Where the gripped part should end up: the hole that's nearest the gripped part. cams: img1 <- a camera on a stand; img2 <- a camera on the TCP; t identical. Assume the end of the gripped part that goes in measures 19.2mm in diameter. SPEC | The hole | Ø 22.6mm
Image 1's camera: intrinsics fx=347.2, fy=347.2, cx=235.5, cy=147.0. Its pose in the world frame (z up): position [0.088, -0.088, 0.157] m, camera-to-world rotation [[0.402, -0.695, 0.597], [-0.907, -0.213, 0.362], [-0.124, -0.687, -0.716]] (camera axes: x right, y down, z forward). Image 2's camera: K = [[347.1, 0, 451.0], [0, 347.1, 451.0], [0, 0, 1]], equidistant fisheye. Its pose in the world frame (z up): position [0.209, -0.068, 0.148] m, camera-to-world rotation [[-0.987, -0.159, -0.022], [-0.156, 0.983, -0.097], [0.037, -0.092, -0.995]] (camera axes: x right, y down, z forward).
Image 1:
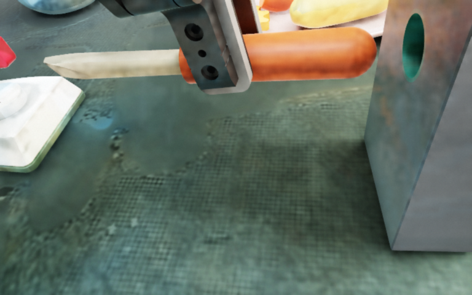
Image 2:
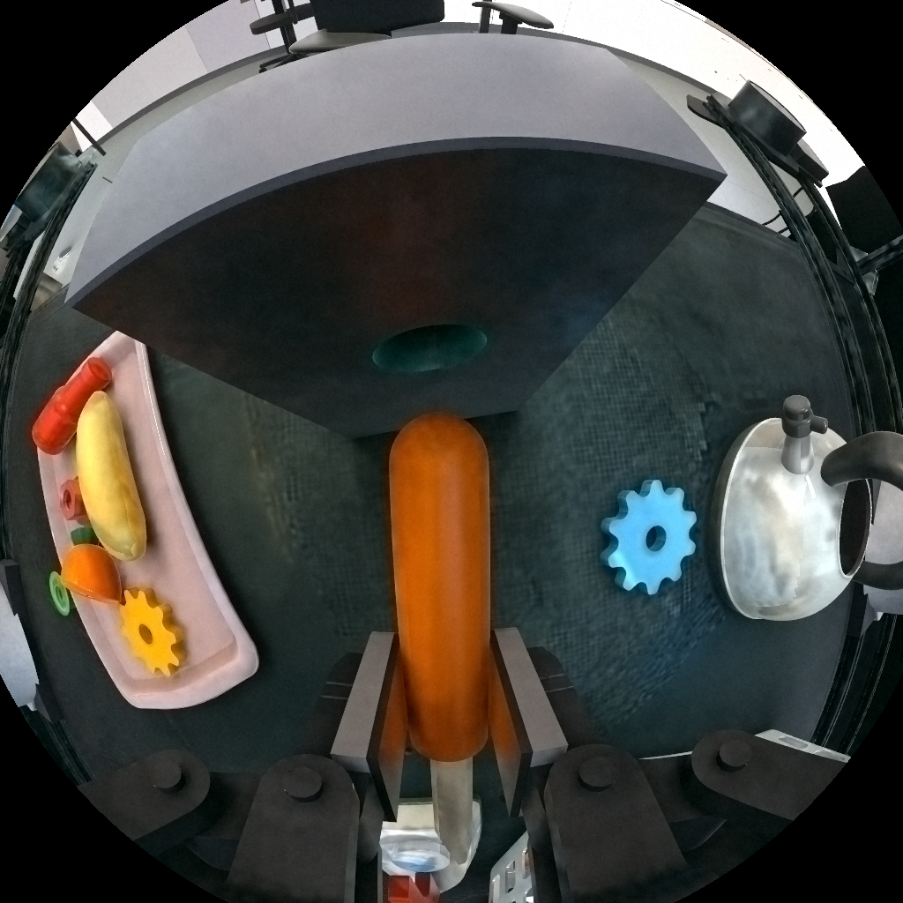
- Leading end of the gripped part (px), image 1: [376, 51]
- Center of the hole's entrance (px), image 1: [412, 46]
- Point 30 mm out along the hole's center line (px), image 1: [327, 51]
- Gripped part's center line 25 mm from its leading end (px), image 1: [308, 55]
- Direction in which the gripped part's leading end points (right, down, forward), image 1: [0.95, 0.03, -0.30]
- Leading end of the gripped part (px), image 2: [437, 412]
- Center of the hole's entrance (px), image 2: [430, 351]
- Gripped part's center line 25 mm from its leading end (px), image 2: [440, 542]
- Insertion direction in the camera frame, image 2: [-0.17, -0.98, 0.08]
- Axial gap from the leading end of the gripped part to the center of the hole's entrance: 12 mm
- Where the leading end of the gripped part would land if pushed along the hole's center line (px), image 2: [428, 354]
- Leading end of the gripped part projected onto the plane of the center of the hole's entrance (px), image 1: [411, 49]

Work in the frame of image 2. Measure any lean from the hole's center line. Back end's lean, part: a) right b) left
b

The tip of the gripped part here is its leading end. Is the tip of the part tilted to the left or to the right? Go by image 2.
The tip is tilted to the right.

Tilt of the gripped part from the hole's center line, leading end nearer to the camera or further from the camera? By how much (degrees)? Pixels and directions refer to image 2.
4 deg nearer

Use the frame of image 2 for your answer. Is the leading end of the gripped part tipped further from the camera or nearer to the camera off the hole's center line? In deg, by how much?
4 deg nearer

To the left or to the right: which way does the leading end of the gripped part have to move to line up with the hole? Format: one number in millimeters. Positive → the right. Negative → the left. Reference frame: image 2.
0

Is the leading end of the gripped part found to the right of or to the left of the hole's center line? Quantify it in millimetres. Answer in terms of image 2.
0 mm

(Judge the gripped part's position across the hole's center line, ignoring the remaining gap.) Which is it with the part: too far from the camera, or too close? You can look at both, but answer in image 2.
Too far from the camera, 2 mm.

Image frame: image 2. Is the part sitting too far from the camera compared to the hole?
Yes

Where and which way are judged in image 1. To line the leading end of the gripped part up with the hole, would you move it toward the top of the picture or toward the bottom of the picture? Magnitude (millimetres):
1 mm up

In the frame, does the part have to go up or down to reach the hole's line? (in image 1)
It has to go up in the frame.

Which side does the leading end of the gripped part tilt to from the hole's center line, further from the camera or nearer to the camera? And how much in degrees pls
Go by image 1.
9 deg nearer

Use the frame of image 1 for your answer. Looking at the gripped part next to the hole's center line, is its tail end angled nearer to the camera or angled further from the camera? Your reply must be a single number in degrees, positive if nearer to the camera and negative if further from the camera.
-9
